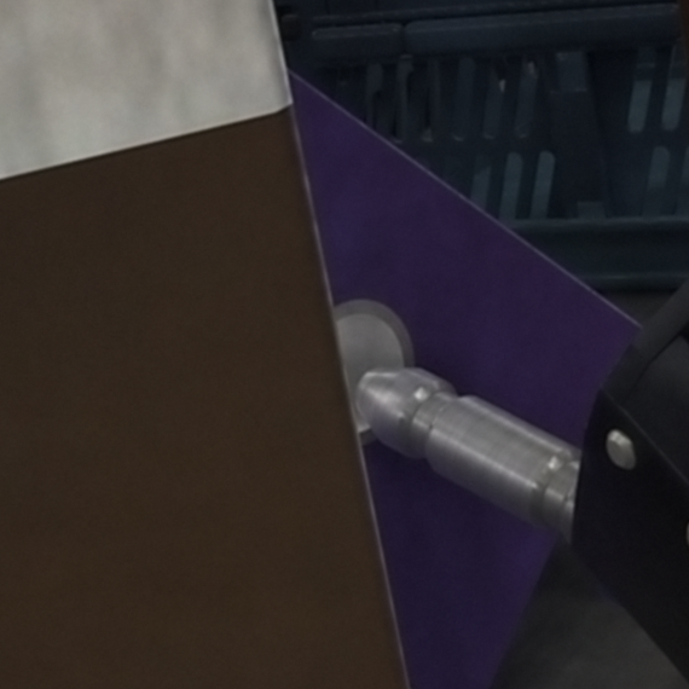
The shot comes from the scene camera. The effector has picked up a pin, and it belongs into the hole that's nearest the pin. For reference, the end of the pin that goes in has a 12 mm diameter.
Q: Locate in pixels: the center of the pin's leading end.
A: x=371, y=389

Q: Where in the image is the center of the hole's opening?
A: x=356, y=373

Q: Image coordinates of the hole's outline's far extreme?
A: x=401, y=384

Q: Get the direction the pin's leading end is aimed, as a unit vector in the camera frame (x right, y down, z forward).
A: [-0.67, -0.39, 0.63]

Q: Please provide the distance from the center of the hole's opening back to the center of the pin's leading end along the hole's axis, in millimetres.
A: 3 mm

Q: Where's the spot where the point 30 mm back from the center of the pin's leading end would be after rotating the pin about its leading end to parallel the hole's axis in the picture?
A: x=507, y=422

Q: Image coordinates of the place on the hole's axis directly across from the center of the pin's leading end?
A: x=370, y=376

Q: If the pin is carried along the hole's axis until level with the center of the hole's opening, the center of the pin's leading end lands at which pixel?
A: x=357, y=386

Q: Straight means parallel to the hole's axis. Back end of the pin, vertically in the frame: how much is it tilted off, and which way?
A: 11°, down

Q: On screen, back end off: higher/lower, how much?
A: Lower, 11°

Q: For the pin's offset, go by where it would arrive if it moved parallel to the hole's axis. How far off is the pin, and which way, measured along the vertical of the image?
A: 2 mm toward the bottom

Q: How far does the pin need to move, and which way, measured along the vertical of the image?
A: 2 mm toward the top

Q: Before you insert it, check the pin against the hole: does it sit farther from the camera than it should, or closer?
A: Farther

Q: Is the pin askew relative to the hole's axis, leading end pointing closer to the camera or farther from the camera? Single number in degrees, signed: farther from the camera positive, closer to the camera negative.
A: -10

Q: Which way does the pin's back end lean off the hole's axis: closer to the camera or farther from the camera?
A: Farther
